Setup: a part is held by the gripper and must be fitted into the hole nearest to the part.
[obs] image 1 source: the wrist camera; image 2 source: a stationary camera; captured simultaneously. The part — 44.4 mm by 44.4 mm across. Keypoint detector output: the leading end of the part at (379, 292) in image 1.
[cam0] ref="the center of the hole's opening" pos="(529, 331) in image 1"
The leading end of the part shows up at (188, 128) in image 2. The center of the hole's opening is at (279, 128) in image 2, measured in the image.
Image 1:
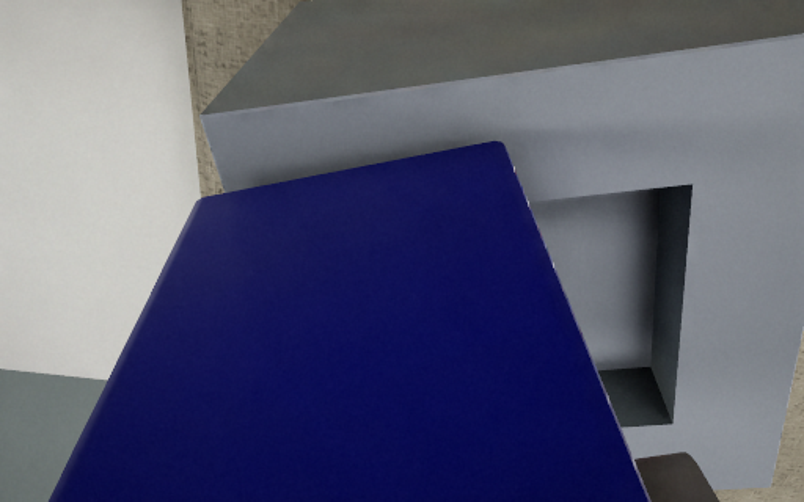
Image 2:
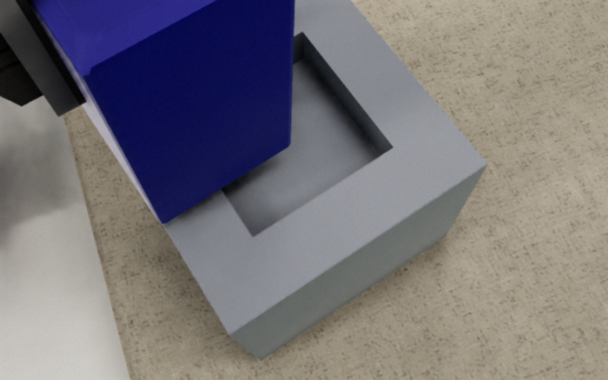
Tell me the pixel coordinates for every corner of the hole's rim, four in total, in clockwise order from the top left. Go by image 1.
(357, 219), (694, 182), (673, 424), (406, 442)

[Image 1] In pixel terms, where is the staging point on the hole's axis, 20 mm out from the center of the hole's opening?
(545, 420)

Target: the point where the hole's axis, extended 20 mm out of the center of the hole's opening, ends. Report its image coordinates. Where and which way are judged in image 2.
(273, 96)

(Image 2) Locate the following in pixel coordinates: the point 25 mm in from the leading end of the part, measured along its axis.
(175, 83)

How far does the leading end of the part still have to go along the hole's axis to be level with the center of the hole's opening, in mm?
4 mm

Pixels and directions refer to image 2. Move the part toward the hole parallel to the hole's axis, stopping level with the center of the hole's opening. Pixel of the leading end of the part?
(191, 134)

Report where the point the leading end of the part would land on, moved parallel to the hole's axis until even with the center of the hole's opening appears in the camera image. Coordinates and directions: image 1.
(381, 278)

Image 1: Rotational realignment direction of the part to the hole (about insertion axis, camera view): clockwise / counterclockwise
clockwise

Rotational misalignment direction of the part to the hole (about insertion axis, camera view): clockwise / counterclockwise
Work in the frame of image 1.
counterclockwise

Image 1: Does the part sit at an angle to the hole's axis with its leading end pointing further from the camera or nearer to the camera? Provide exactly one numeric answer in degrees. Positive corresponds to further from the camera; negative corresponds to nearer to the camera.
-1

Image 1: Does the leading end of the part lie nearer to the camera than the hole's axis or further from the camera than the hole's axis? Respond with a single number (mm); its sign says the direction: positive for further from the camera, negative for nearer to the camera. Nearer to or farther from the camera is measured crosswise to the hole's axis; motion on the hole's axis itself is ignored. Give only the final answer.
-11

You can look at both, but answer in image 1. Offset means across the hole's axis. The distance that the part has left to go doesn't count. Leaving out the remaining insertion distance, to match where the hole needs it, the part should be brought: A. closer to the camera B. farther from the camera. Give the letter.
B

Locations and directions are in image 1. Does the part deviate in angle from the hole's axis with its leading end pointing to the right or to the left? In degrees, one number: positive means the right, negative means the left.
-5

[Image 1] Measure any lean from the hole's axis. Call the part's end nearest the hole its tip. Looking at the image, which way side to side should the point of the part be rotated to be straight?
Right
